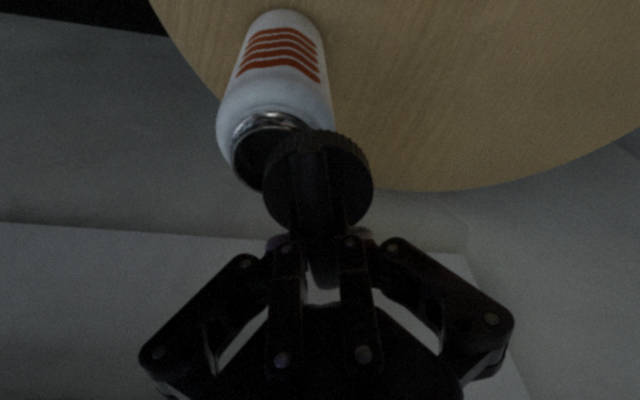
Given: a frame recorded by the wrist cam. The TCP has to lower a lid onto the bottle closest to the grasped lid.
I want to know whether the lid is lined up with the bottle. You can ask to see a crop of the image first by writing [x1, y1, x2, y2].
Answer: [190, 50, 490, 350]
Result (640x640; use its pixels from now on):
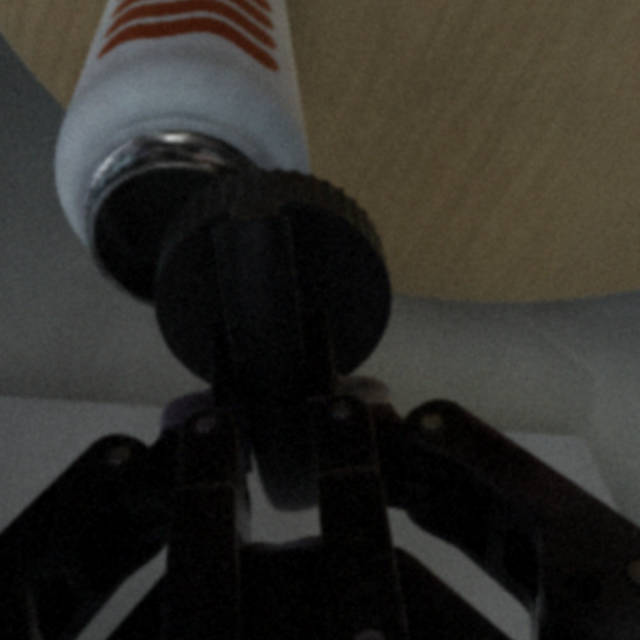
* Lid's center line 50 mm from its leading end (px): (276, 374)
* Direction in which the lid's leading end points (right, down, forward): [-0.03, -0.57, 0.82]
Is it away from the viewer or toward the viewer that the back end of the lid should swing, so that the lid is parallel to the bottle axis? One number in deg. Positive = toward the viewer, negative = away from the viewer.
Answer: -6
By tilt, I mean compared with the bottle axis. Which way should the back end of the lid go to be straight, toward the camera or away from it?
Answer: Away from the camera, by 6°.
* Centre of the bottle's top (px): (178, 243)
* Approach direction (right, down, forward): [-0.04, -0.65, 0.76]
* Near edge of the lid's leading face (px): (278, 166)
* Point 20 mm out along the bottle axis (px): (175, 281)
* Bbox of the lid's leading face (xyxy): [159, 166, 384, 360]
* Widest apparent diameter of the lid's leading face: 224 px
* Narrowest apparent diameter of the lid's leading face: 193 px
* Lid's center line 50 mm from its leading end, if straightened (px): (279, 388)
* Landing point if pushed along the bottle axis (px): (270, 243)
